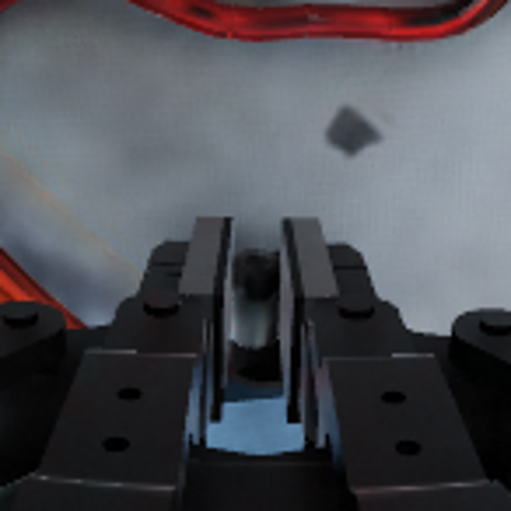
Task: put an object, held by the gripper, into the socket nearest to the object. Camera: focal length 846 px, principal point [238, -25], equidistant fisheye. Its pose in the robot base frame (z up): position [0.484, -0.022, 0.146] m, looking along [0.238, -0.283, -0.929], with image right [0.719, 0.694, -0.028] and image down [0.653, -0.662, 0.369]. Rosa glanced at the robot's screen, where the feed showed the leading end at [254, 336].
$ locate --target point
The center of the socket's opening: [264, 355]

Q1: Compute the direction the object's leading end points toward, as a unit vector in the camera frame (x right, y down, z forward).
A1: [-0.02, 0.97, 0.23]
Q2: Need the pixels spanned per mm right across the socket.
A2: 5.2
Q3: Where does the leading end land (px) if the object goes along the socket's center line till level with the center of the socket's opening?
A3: [253, 346]
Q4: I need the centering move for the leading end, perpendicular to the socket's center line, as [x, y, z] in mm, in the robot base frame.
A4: [1.5, 1.4, 2.4]
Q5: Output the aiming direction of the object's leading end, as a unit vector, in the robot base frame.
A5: [0.68, -0.72, 0.15]
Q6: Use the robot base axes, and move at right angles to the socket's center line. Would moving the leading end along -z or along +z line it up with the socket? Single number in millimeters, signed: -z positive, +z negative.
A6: -2.4
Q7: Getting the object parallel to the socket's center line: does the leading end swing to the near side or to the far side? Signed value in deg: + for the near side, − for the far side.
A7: -9
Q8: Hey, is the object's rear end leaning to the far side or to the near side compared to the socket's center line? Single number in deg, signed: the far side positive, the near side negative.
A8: 9
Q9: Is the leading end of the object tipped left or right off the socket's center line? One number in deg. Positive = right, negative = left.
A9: 0
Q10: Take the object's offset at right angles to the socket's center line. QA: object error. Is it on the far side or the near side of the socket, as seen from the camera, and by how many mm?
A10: Far side, 2.4 mm
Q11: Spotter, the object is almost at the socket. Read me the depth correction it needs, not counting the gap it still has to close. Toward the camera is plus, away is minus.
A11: +2.4 mm
